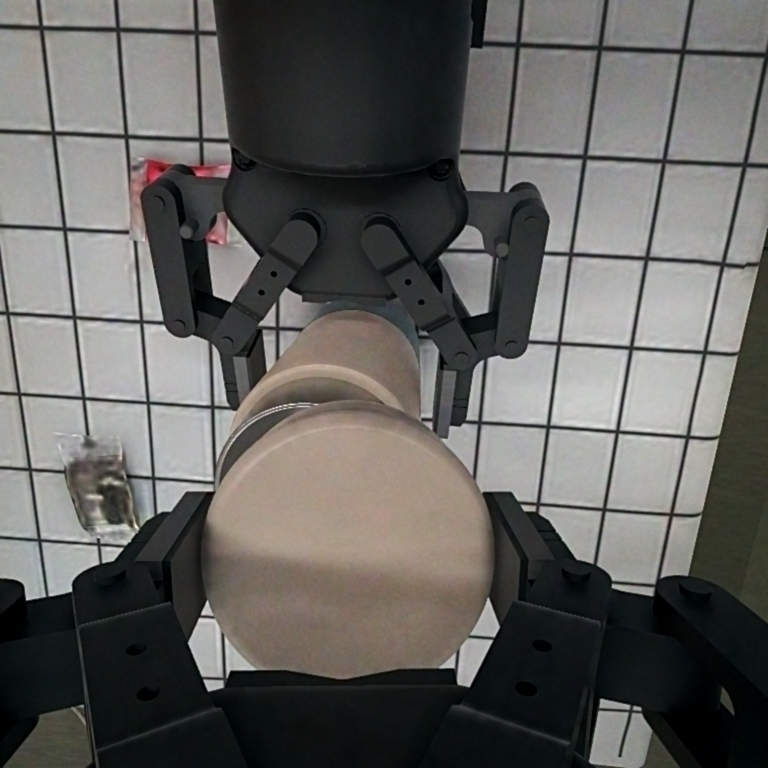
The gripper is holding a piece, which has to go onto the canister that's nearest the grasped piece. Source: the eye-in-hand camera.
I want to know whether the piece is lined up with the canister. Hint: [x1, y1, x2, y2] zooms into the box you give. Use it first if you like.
[130, 200, 590, 660]
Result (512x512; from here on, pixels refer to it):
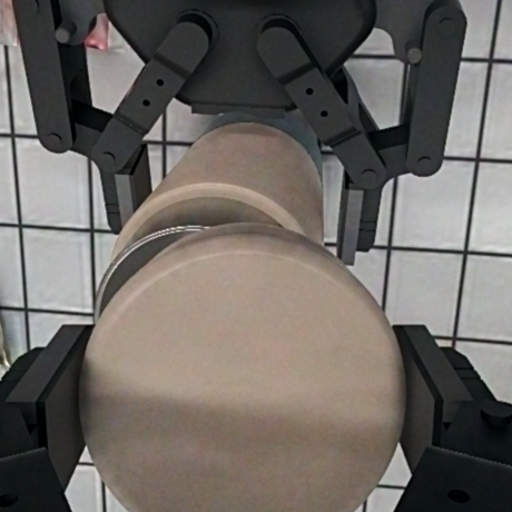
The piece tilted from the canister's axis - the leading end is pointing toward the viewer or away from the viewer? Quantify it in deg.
15.2° away
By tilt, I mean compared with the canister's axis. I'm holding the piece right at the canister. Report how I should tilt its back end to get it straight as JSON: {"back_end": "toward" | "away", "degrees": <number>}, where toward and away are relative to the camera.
{"back_end": "away", "degrees": 15.2}
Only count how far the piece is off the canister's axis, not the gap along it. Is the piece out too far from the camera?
No
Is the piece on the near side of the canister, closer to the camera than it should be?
Yes
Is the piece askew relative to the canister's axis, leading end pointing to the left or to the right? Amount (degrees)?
1.3° left
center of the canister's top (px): [200, 327]
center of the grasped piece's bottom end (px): [246, 357]
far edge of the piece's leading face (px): [210, 485]
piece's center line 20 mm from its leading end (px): [244, 384]
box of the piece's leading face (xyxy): [109, 222, 380, 489]
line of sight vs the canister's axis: 29.4°
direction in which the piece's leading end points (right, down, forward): [-0.04, -0.05, 1.00]
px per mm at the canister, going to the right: 3.8
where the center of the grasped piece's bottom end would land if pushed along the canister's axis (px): [252, 327]
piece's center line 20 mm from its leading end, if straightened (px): [235, 406]
